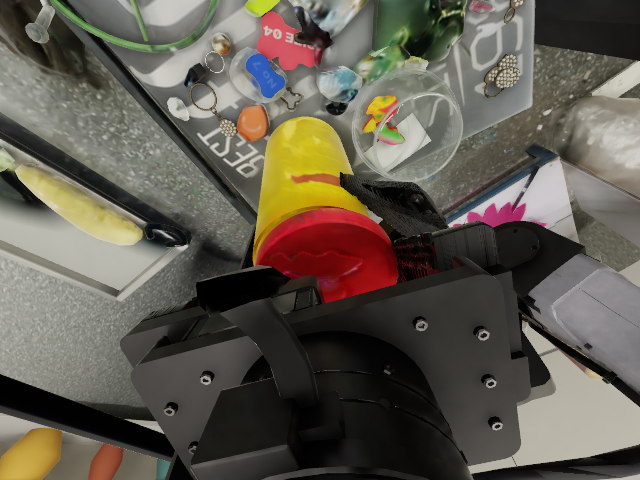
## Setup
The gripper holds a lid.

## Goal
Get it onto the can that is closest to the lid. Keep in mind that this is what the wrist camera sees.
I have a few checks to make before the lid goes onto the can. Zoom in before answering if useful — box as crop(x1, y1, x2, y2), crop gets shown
crop(180, 90, 460, 370)
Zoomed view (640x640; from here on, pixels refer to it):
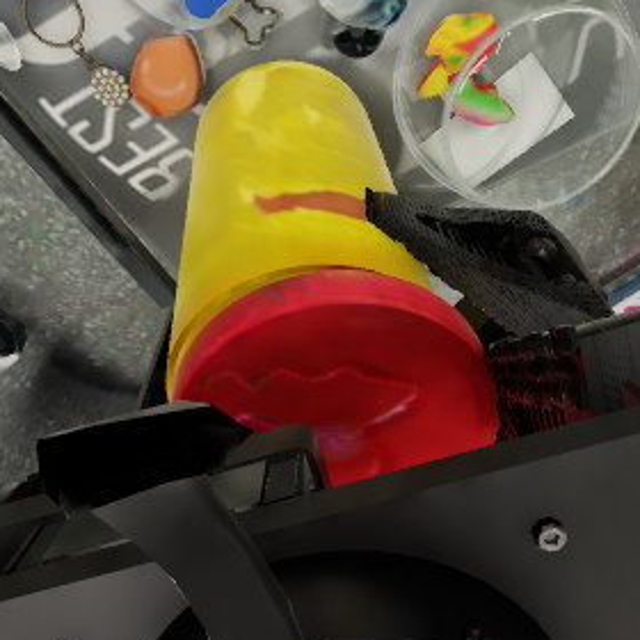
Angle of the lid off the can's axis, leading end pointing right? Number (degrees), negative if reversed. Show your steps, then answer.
Leading end at [332, 409]
10 mm back along its center line: [336, 434]
If it were straight, that would be at [337, 436]
The difference has a component of 0.3 px left
At about 3.77 px/mm, that's 0.3 / 3.77 = 0.1 mm
Its rear end leans asin(0.1 / 10) = 1° that way, so its leading end points right
=> 1
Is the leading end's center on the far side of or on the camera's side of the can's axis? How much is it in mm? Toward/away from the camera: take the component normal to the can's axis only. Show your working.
Leading end at [332, 409], can at [313, 386]
Gap along the axis ≈ 8.6 mm
Pushed straight on, it lands at [329, 387]
Its miss has a component of 3.8 px away from the camera
Scale that way ≈ 2.46 px/mm
Offset = 3.8 / 2.46 = 1.5 mm
=> 1.5 mm to the far side
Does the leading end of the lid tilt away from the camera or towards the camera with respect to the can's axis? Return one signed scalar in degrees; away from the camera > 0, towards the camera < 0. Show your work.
If it were straight, the lid would be seen about 47° from end-on
It's seen about 42° from end-on
Its rear end leans 47 - 42 = 5° towards the camera, so its leading end points away from the camera
=> 5
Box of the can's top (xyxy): [166, 264, 455, 475]
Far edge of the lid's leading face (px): [347, 511]
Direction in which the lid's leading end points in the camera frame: [-0.09, -0.57, 0.81]
